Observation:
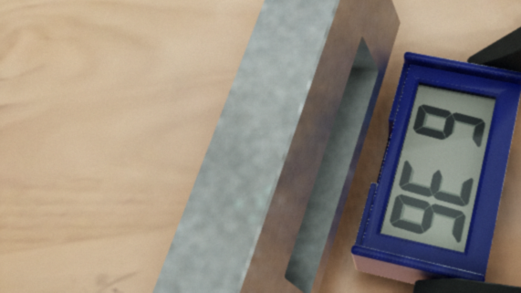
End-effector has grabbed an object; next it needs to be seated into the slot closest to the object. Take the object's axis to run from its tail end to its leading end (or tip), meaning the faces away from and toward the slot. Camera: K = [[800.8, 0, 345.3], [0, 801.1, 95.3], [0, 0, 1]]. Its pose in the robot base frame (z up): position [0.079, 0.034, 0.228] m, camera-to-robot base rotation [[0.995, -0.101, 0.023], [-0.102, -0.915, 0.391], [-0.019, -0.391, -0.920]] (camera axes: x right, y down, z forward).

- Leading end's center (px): [380, 157]
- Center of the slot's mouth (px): [336, 163]
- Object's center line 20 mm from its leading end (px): [451, 172]
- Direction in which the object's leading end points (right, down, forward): [-0.96, -0.19, 0.20]
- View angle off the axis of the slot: 70 deg
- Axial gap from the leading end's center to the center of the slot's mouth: 3.2 mm
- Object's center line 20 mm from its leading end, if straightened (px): [450, 170]
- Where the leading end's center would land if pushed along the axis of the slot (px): [369, 155]

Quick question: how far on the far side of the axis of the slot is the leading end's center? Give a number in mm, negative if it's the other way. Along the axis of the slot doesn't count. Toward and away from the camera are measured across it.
25.6

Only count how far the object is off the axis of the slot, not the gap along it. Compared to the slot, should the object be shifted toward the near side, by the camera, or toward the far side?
Toward the near side, 25.6 mm.

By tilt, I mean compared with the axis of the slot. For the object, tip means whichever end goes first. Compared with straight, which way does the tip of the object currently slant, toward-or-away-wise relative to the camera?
Toward the camera

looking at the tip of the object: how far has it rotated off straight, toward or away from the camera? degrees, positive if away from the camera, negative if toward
-9°

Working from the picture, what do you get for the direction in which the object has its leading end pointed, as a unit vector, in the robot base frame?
[-0.93, 0.35, -0.09]

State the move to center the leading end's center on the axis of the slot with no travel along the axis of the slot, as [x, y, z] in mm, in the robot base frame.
[-9.7, -8.8, 22.3]

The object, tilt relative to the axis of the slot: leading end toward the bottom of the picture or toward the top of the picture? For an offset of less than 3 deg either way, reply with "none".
none

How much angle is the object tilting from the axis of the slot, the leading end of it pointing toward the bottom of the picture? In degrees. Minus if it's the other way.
-1

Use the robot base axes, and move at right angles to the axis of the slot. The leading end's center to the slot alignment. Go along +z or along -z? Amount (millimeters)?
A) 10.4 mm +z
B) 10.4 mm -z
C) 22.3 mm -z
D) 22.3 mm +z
D

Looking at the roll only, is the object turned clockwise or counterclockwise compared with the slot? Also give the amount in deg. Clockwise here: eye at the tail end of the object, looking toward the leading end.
3 deg clockwise

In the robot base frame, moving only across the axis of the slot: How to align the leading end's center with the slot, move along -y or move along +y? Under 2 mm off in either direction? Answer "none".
-y

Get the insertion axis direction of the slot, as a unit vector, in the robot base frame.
[-0.90, 0.37, -0.24]
